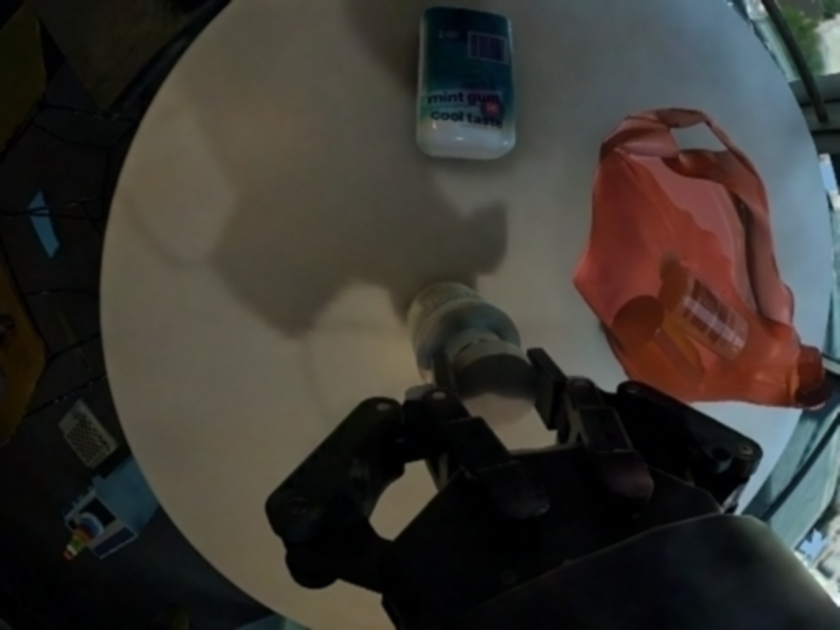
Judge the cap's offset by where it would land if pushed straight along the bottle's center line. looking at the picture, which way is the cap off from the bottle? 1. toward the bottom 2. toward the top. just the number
1
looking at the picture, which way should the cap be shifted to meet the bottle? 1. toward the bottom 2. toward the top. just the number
2
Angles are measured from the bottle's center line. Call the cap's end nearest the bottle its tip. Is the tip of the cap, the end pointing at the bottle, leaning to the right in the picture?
Yes
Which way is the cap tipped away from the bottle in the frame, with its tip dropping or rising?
rising
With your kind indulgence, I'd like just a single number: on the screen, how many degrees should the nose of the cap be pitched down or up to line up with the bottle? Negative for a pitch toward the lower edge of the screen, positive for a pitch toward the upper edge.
-7°
